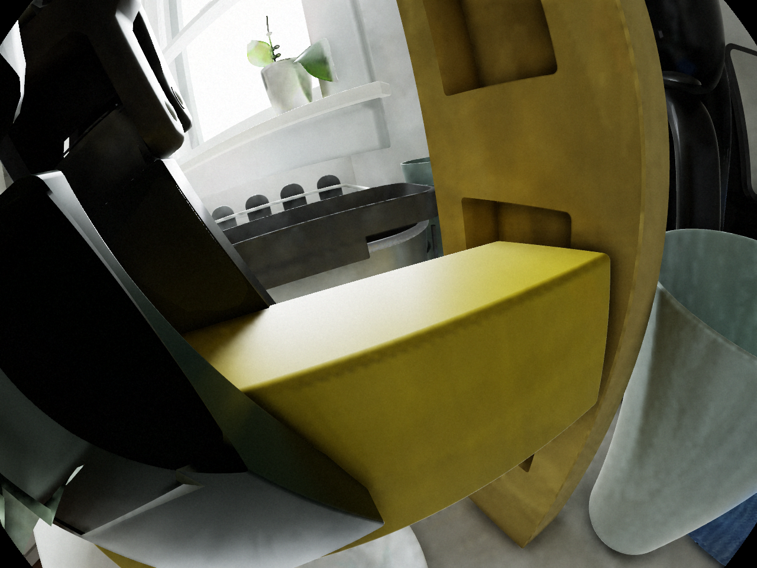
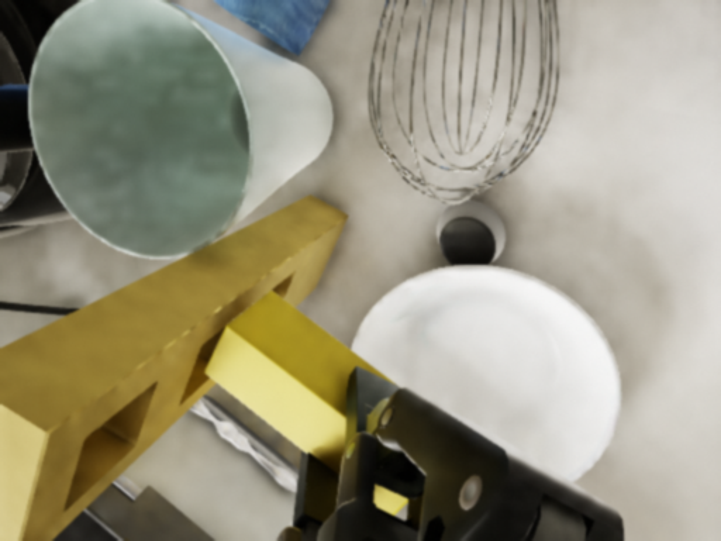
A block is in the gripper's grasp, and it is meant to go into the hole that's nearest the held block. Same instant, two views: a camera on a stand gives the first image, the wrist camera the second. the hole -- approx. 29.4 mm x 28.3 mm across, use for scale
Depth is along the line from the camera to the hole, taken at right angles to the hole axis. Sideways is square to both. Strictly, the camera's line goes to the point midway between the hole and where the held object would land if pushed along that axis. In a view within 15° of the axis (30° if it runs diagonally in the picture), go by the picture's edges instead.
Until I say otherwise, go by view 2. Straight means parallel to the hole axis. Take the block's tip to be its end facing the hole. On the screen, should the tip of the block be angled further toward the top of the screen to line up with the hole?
No

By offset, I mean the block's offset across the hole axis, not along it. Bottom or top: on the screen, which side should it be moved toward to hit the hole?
bottom

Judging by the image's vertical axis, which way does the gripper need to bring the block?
Down
